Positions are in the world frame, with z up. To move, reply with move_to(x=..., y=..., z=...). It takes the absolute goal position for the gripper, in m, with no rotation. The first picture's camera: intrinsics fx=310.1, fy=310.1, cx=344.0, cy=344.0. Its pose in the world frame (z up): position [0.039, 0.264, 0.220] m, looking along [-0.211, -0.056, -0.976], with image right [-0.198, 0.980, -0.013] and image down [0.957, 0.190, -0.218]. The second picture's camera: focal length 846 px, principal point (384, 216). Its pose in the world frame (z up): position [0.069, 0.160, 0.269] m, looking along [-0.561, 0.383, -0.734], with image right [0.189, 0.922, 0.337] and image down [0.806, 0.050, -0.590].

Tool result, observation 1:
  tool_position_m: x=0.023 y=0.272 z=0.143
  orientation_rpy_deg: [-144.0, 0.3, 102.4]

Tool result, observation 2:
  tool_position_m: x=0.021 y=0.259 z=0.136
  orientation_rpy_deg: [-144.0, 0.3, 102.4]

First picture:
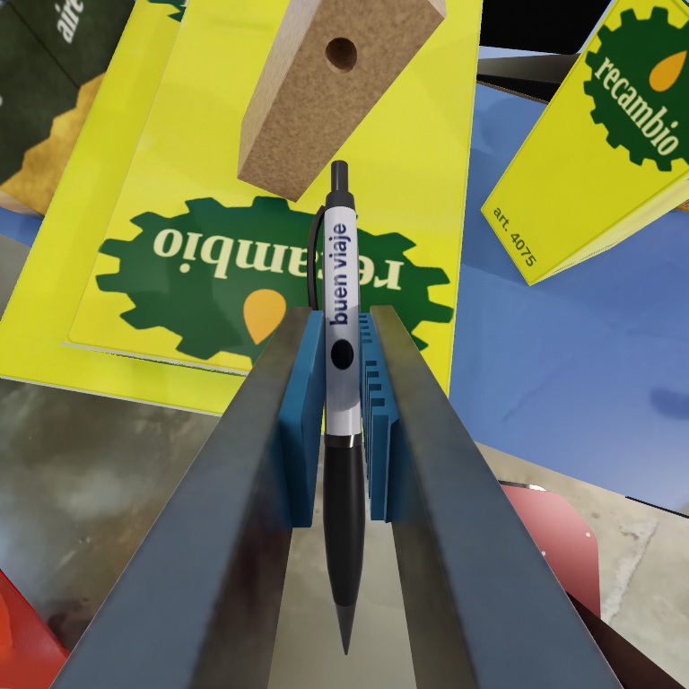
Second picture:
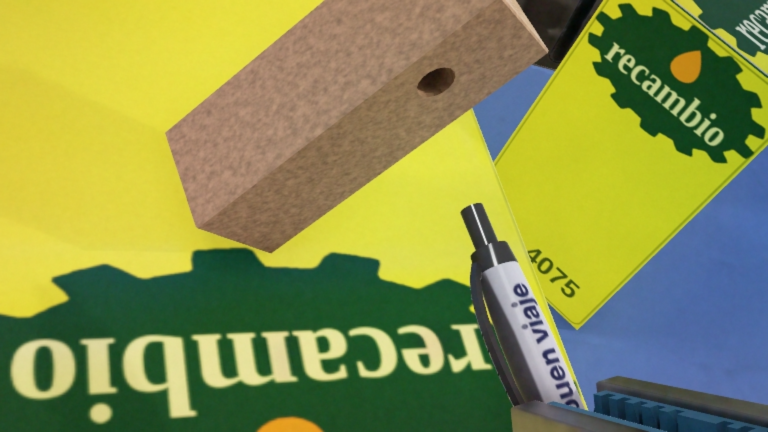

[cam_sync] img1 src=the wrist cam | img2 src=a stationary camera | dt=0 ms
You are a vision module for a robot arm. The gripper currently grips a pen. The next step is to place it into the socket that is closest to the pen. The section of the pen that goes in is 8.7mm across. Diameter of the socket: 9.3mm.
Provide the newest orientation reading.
[-144.0, 0.3, 102.4]
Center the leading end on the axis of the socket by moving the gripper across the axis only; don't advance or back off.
move_to(x=0.021, y=0.260, z=0.145)
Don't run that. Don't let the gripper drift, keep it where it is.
move_to(x=0.021, y=0.259, z=0.136)
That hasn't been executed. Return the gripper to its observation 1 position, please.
move_to(x=0.023, y=0.272, z=0.143)
